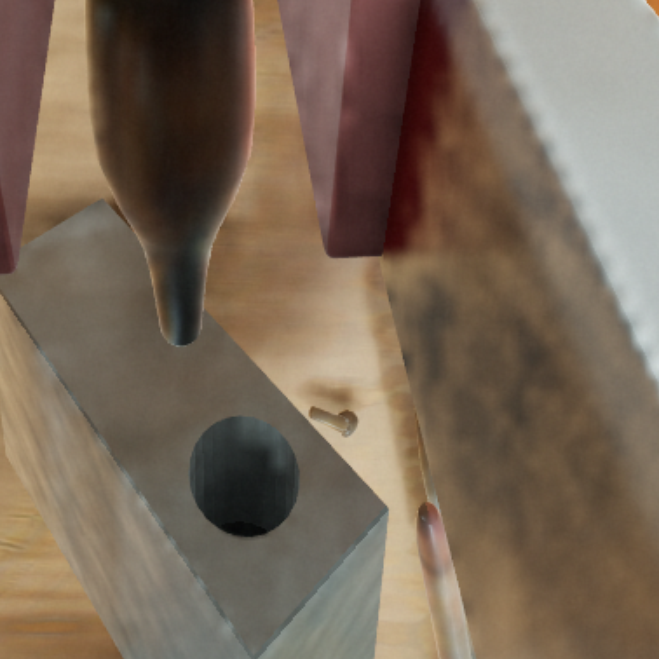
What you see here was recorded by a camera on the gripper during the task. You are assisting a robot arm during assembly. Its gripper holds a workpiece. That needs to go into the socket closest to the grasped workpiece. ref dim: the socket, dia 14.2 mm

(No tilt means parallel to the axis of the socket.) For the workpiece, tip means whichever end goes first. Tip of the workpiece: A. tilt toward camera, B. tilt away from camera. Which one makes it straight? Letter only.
A
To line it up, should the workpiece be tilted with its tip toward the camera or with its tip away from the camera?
Tilt it 2° with its tip toward the camera.
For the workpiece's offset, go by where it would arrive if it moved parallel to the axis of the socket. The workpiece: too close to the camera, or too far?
Too close
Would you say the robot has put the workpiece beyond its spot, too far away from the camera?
No
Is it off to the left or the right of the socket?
left
